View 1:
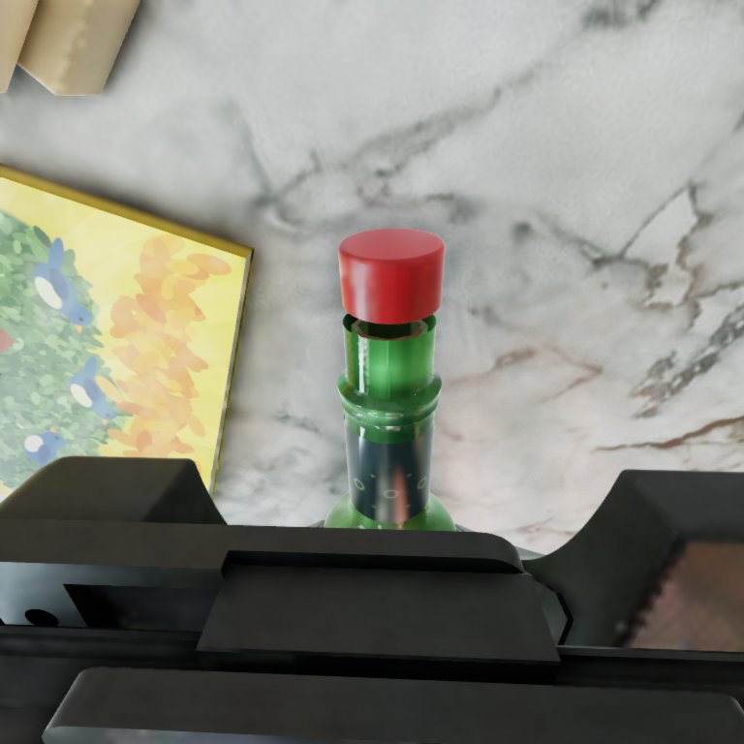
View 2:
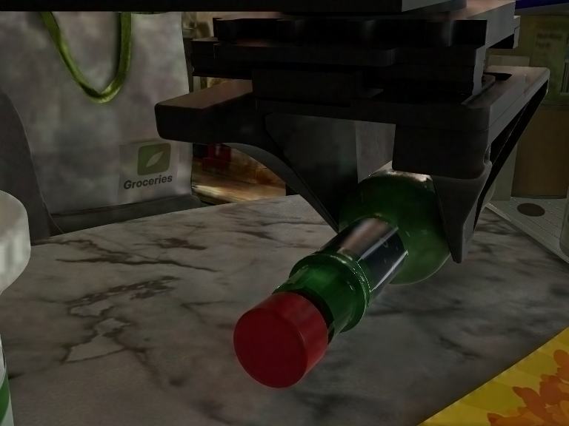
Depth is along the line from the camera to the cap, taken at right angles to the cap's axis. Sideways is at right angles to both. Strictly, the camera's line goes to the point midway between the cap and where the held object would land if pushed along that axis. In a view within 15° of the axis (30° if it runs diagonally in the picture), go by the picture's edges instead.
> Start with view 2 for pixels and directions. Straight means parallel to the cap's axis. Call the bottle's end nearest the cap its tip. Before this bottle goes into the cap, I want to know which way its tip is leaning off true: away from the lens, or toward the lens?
Away from the lens
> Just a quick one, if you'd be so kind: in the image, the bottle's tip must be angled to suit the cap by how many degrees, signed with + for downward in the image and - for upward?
-2.4°
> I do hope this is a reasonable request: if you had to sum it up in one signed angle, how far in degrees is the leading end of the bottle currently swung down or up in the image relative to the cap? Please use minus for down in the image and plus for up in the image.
-2.4°
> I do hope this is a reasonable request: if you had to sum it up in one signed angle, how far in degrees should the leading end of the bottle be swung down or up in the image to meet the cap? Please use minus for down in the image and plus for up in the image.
+2.4°
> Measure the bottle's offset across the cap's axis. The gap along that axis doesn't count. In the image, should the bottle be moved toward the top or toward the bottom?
Bottom
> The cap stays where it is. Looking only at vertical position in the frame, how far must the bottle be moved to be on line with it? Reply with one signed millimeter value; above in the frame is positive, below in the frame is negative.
-1.0 mm
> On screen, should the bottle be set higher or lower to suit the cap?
lower
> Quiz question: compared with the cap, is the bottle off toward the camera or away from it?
Toward it
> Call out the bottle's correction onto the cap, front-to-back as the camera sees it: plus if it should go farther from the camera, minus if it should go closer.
+2.0 mm
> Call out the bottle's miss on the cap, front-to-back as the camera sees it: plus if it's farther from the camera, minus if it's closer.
-2.0 mm
